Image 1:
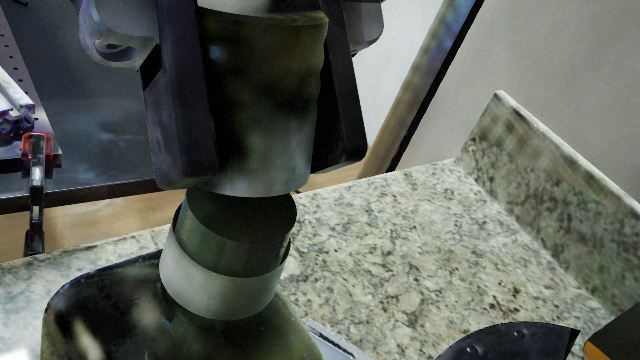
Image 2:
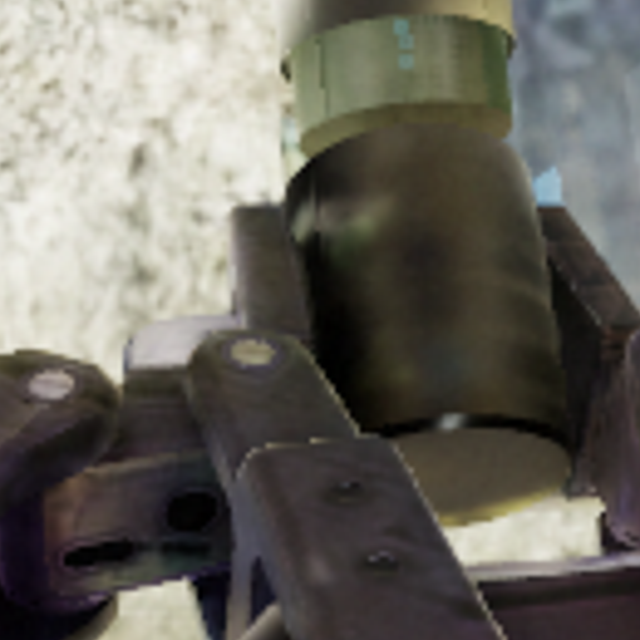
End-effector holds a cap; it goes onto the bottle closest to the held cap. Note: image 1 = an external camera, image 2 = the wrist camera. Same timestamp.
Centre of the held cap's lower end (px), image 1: [244, 169]
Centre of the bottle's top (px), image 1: [243, 201]
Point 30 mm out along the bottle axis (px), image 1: [276, 101]
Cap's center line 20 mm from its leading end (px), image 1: [251, 86]
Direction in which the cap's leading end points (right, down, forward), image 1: [-0.12, 0.91, 0.39]
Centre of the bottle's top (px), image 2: [405, 137]
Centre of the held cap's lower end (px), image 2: [406, 200]
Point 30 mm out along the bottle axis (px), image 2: [425, 375]
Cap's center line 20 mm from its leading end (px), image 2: [423, 344]
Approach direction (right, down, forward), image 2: [-0.02, -0.93, 0.37]
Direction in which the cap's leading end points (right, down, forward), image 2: [0.03, -0.75, 0.67]
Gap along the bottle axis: 8.8 mm
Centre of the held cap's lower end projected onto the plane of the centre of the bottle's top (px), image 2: [400, 132]
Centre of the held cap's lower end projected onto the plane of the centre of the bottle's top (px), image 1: [236, 195]
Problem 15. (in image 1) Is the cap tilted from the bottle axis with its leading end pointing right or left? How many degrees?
13 deg right
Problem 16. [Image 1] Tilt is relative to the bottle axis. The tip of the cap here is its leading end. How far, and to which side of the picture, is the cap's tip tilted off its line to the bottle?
13° to the right
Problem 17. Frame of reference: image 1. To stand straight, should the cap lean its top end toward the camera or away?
toward
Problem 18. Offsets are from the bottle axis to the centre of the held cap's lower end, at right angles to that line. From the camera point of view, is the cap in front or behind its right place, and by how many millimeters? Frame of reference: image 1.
Behind, 1.3 mm
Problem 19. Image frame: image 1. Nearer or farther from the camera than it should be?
farther
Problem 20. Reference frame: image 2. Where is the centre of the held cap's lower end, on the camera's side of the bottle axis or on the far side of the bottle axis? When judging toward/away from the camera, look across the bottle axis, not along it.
Camera's side
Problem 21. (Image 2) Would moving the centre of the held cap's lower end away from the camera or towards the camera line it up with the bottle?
Away
